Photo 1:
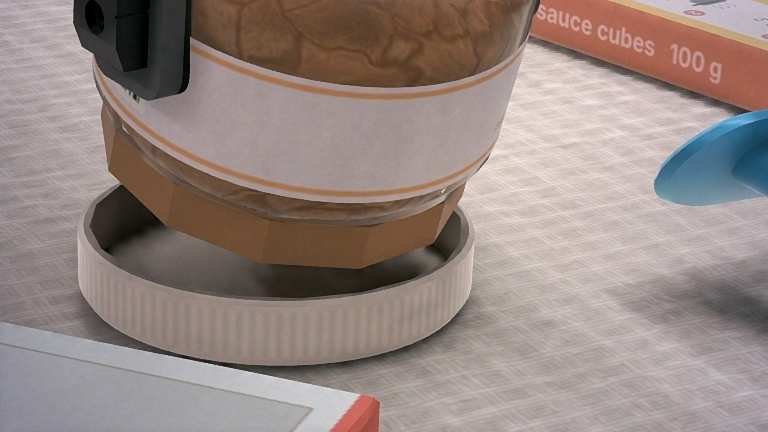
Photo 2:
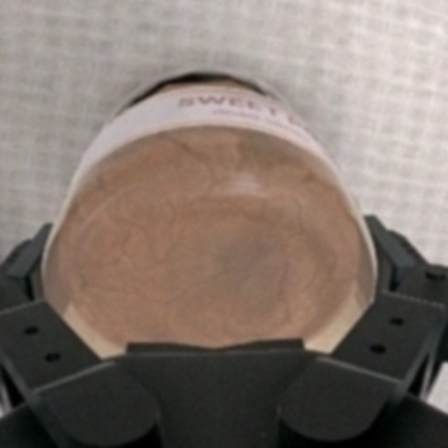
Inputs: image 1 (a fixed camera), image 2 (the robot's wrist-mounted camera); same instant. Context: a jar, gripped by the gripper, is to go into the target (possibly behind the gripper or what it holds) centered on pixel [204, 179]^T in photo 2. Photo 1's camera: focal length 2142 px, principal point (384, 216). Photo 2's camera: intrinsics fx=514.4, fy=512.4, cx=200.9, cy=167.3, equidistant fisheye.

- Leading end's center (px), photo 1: (282, 155)
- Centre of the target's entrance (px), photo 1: (277, 222)
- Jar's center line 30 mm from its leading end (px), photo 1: (310, 32)
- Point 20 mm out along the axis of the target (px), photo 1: (279, 131)
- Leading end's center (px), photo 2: (207, 187)
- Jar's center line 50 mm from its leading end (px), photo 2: (209, 283)
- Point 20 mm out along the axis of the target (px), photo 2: (204, 192)
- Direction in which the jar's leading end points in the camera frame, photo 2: [0.00, -0.46, 0.89]
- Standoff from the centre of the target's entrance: 14.4 mm
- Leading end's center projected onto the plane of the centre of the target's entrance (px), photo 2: (207, 178)
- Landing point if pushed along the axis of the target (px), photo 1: (280, 220)

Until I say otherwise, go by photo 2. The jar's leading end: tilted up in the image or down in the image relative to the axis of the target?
Up

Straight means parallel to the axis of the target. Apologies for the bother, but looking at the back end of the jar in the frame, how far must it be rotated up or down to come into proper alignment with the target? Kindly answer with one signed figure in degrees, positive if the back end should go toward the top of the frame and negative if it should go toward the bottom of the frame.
+16°

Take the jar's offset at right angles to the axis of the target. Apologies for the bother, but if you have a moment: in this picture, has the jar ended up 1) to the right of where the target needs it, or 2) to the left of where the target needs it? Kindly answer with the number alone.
1

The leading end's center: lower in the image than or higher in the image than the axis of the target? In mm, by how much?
Higher, 0.4 mm

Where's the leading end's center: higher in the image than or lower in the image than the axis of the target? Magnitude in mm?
Higher, 0.4 mm

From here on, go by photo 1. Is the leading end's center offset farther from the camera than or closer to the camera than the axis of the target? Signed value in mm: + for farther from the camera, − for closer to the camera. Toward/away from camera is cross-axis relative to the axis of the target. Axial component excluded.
1.0
